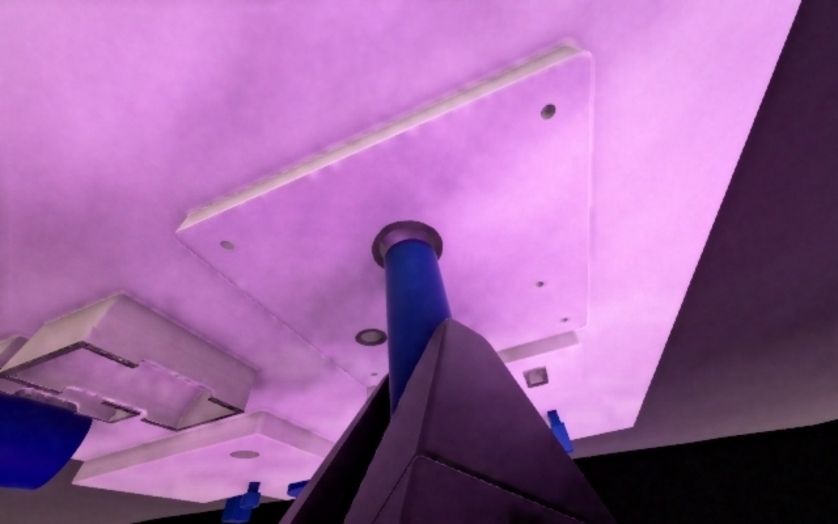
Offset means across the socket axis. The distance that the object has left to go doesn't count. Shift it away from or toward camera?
Toward
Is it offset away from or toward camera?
Away
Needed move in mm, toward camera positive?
1.9 mm
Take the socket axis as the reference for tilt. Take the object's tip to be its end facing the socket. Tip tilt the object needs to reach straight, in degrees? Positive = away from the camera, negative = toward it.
-4°
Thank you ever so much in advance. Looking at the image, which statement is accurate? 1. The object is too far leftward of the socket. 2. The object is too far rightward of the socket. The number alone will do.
2
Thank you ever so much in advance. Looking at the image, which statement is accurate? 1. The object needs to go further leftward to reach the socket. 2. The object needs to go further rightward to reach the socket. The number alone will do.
1
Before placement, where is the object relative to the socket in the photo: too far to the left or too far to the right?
It's too far to the right.
